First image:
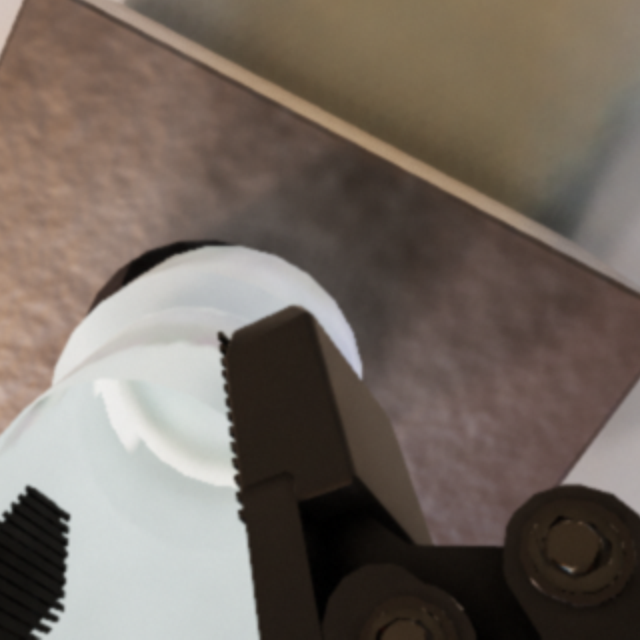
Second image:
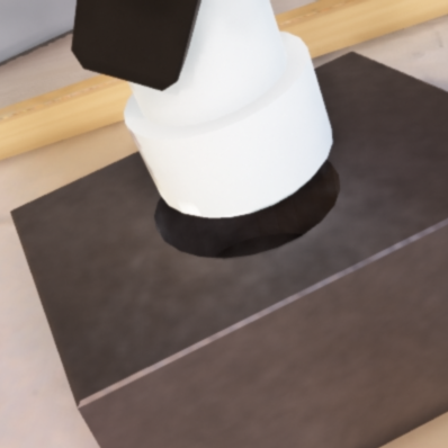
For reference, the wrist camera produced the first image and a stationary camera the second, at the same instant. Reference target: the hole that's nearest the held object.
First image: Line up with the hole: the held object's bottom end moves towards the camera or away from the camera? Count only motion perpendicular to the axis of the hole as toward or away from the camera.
away
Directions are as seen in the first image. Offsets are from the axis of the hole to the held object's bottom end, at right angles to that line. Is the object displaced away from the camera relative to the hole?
No
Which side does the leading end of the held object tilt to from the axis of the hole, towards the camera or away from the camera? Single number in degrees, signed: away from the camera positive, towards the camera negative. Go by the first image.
1
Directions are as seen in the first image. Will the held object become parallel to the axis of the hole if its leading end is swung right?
no
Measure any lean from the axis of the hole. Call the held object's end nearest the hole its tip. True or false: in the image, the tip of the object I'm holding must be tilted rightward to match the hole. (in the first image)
False
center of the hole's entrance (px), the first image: (202, 371)
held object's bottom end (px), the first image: (228, 375)
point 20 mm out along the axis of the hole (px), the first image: (179, 431)
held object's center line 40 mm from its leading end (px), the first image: (146, 520)
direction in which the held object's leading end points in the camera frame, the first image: [0.25, -0.17, 0.95]
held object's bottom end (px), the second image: (244, 164)
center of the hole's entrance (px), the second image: (243, 196)
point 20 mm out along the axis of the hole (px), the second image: (219, 112)
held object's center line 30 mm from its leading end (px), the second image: (195, 36)
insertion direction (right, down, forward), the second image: [0.32, 0.77, 0.56]
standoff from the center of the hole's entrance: 4.8 mm
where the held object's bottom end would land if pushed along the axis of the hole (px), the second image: (249, 183)
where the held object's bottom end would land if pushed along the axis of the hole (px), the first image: (231, 362)
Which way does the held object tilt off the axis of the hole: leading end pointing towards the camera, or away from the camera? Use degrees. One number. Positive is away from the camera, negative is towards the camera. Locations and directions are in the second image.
2
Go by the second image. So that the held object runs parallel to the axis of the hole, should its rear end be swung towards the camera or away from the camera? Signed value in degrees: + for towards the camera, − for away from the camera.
-2
